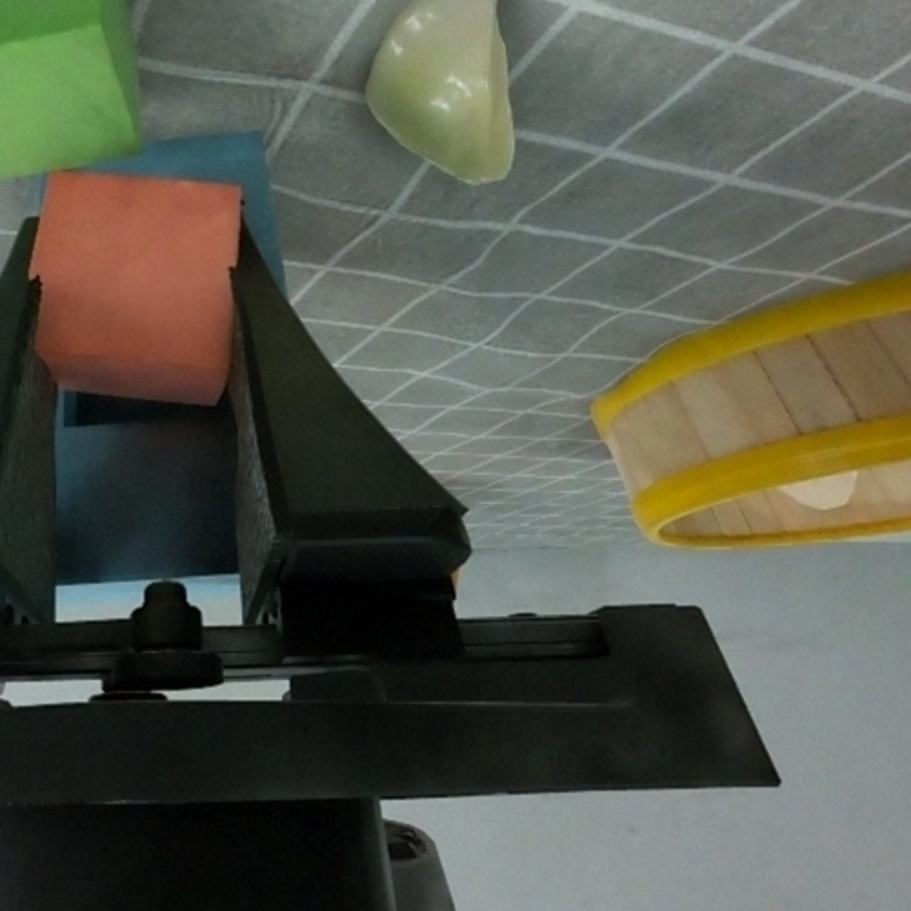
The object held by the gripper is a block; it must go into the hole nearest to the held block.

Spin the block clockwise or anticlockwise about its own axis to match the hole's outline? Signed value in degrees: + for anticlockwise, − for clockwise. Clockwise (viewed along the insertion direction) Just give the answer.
9
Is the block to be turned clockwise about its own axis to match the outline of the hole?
no
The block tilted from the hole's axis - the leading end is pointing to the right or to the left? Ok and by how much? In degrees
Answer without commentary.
4° left
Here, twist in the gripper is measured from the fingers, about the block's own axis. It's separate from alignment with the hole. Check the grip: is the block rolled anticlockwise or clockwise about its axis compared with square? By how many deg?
8° clockwise
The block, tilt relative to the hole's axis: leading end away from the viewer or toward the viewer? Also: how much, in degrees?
12° away
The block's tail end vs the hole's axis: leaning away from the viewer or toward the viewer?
toward
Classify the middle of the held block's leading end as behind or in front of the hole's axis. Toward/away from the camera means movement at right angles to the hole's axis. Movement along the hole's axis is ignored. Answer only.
behind
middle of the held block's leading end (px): (141, 320)
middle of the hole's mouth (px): (147, 342)
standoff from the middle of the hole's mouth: 6.0 mm
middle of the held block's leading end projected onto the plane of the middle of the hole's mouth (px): (146, 332)
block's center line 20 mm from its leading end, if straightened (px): (123, 273)
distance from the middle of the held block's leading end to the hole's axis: 2.6 mm
